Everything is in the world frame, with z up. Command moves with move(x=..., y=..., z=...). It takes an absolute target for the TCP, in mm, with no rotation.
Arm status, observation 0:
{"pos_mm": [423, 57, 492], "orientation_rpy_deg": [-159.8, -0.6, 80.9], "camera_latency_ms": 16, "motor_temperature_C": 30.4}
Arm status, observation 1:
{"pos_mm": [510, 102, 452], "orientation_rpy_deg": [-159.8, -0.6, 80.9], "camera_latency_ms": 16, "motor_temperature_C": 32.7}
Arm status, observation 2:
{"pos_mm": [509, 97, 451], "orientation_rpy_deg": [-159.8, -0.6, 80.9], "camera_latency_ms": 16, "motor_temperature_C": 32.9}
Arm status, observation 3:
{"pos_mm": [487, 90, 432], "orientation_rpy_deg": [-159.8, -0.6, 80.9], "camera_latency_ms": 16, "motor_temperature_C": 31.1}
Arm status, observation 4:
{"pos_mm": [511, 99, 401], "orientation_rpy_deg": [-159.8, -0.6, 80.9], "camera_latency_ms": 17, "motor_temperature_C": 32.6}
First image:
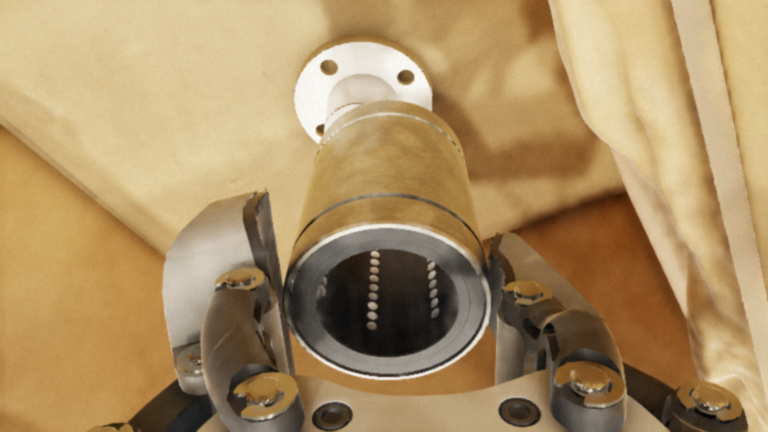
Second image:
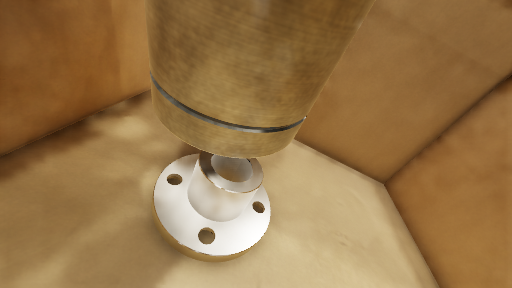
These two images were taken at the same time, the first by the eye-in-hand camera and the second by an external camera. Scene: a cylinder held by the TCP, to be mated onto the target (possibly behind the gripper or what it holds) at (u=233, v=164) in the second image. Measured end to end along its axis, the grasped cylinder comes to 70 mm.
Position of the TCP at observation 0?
[423, 57, 492]
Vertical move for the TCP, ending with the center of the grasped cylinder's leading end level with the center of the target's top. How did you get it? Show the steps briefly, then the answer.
Now at [511, 99, 401]
Move by [0, 0, -23]
x: 511 + 0 = 511
y: 99 + 0 = 99
z: 401 - 23 = 378
So: move(x=511, y=99, z=378)
